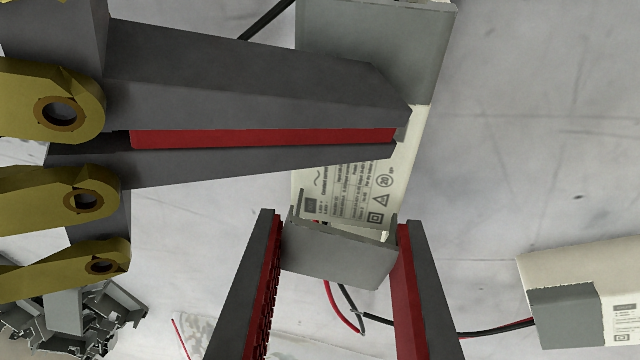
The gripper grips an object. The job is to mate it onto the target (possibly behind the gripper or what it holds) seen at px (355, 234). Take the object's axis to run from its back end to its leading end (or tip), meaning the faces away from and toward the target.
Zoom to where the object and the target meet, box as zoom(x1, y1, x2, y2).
zoom(250, 130, 430, 310)
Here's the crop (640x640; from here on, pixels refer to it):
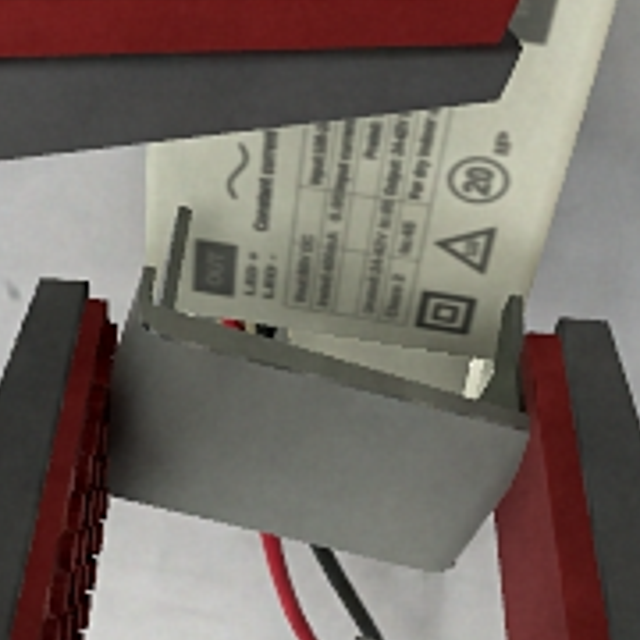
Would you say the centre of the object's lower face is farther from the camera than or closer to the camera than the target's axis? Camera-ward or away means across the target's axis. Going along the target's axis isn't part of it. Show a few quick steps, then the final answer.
Leading end at (319, 323), target at (376, 370)
Gap along the axis ≈ 3.6 mm
Pushed straight on, it lands at (323, 298)
Its miss has a component of 64.6 px closer to the camera
Scale that way ≈ 6.32 px/mm
Offset = 64.6 / 6.32 = 10.2 mm
Answer: closer
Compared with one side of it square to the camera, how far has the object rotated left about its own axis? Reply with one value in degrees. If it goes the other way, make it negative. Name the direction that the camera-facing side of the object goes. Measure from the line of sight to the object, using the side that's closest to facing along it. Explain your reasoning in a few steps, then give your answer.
Across its leading end, its midline runs from (153, 280) to (480, 364)
Square to the camera, that would run from (149, 312) to (492, 333)
So it's rolled about 16° right
Answer: -16
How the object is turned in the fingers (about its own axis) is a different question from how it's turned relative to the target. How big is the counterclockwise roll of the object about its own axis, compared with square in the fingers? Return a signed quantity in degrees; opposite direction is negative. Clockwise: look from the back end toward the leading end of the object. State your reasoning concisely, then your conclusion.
Across its leading end, its midline runs from (153, 280) to (480, 364)
Square in the fingers, that would run from (149, 307) to (491, 338)
So it's rolled about 13° clockwise
Answer: -13
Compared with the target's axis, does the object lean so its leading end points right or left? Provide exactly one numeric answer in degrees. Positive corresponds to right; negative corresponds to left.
-4
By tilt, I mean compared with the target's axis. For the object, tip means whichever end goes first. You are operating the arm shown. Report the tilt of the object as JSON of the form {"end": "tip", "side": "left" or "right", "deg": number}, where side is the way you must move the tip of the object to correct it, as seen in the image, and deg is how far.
{"end": "tip", "side": "right", "deg": 4}
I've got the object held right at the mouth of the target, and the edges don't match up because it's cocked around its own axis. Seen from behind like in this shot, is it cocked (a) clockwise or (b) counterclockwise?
a
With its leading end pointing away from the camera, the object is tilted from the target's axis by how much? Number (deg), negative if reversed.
0
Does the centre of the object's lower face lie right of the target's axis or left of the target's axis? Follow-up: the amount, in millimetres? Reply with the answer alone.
6.6 mm left
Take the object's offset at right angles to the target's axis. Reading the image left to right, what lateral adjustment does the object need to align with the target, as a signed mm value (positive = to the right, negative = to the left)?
+6.6 mm
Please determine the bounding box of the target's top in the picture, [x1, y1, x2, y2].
[281, 316, 478, 422]
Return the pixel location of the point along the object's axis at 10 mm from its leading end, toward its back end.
(315, 398)
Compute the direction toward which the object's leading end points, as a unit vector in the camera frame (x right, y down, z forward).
[0.08, -0.65, 0.76]
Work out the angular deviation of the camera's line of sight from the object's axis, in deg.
47
